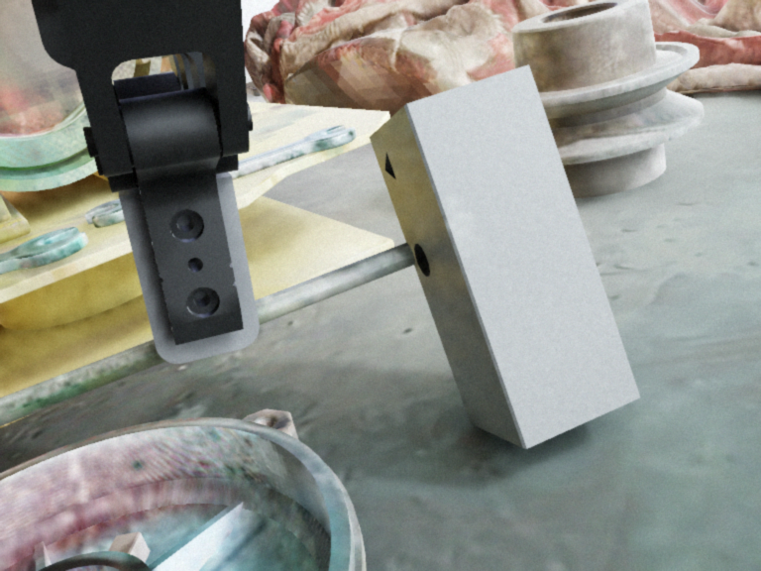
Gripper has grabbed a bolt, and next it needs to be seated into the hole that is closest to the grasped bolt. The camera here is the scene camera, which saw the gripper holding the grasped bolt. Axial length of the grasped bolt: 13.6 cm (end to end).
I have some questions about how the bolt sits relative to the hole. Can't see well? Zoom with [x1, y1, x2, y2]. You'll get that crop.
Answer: [280, 180, 470, 370]
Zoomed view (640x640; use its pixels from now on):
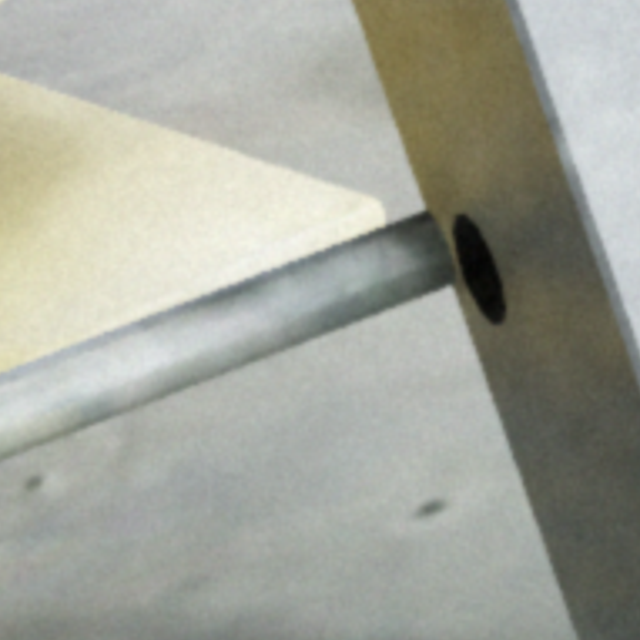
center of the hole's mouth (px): [478, 269]
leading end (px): [438, 247]
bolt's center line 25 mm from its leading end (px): [110, 374]
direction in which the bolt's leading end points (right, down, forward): [0.91, -0.36, 0.21]
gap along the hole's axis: 1.7 mm
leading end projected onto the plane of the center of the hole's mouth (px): [460, 239]
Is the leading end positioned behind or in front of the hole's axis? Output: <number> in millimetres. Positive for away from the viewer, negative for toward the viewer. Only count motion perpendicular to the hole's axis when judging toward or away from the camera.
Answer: 1.7
